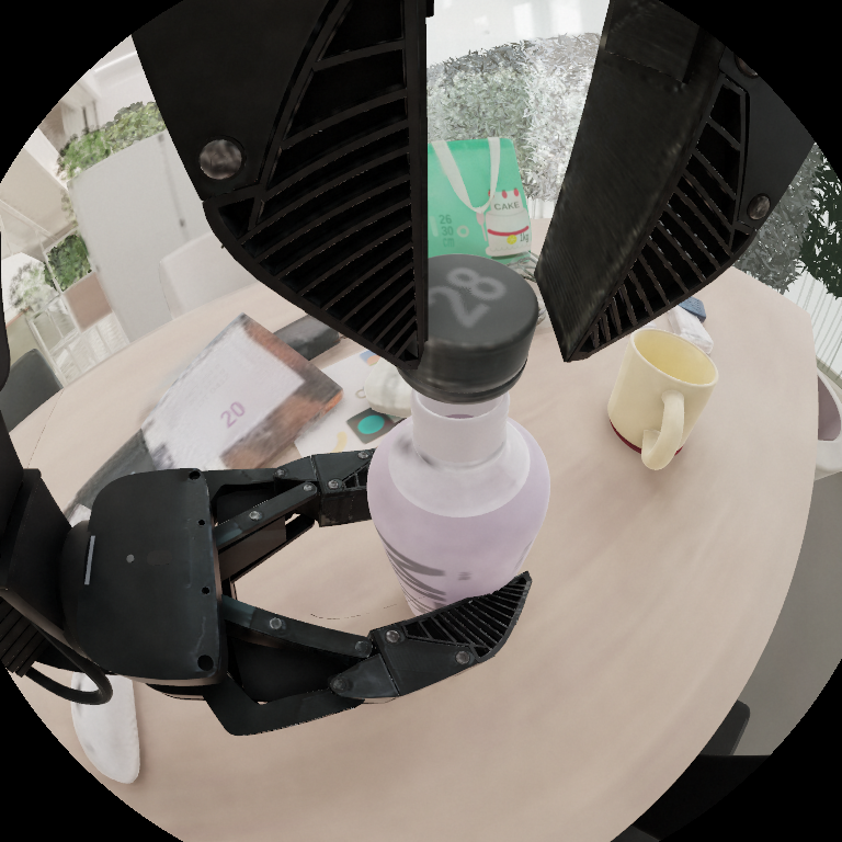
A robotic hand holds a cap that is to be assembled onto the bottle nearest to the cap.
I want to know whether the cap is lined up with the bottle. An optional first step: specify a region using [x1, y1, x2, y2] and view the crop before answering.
[290, 180, 540, 430]
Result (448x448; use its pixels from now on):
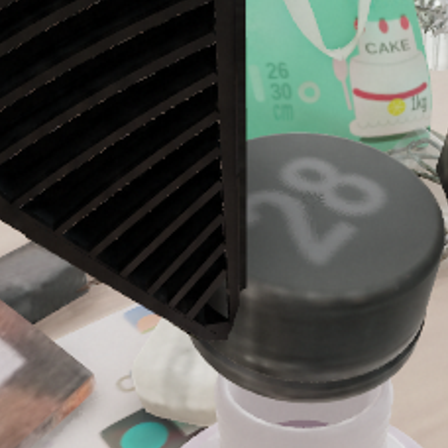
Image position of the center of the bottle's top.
(303, 373)
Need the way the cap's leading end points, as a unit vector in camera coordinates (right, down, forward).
[0.02, 0.48, 0.88]
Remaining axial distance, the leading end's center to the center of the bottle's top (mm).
11.0 mm
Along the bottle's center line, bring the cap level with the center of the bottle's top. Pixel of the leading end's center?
(303, 370)
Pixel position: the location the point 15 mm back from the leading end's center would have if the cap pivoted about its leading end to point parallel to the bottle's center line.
(301, 195)
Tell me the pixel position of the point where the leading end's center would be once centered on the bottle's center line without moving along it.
(303, 306)
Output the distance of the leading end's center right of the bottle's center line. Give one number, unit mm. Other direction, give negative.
-0.1
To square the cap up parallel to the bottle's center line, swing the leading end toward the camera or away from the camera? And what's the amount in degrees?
toward, 16°
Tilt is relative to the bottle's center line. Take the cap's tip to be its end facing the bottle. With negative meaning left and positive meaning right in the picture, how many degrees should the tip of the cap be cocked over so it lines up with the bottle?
4°
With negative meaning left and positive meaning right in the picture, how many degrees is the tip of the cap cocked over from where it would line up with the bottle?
-4°
